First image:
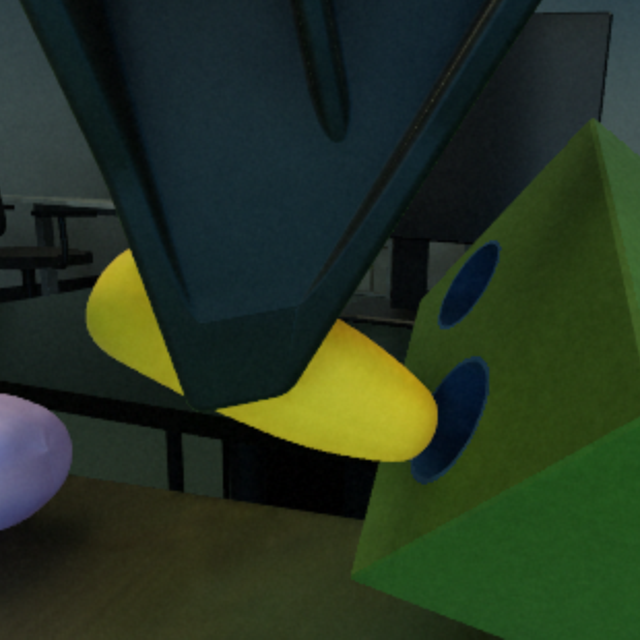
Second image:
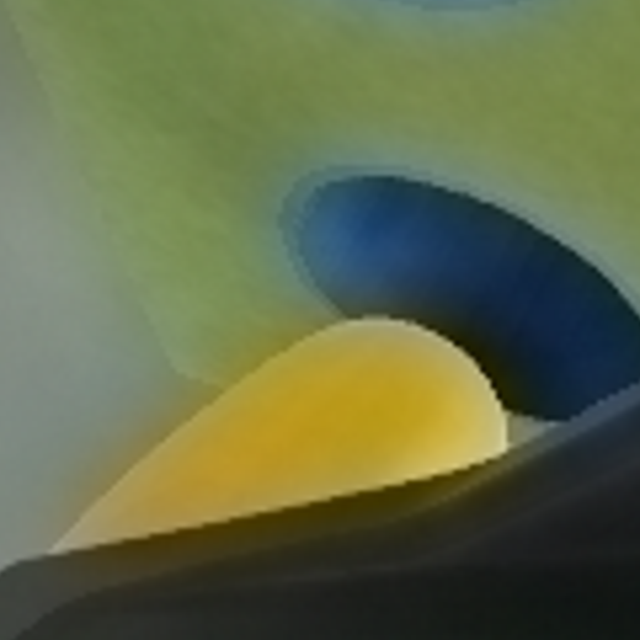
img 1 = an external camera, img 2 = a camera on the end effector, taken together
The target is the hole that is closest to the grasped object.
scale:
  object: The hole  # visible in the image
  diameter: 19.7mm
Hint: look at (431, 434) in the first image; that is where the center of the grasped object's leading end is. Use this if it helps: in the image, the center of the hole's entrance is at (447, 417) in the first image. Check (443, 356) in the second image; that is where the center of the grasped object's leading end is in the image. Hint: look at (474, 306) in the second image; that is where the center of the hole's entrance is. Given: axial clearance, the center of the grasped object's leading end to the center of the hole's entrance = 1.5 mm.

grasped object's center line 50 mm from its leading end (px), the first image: (107, 282)
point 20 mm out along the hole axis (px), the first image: (336, 357)
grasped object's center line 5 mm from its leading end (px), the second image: (389, 430)
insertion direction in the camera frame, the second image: [0.46, -0.68, 0.57]
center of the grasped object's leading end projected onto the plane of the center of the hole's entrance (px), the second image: (456, 333)
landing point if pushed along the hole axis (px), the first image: (439, 438)
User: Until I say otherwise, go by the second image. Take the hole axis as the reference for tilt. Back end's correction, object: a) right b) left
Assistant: a
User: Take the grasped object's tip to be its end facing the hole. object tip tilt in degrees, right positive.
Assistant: 7
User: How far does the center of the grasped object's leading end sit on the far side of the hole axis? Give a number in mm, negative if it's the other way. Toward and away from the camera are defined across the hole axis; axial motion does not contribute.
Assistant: 4
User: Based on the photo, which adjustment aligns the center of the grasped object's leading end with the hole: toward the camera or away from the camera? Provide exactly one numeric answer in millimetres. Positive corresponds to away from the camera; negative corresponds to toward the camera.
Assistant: -4
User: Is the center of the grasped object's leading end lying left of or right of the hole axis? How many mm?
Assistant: 0 mm
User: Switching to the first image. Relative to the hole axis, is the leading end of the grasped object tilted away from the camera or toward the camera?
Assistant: toward
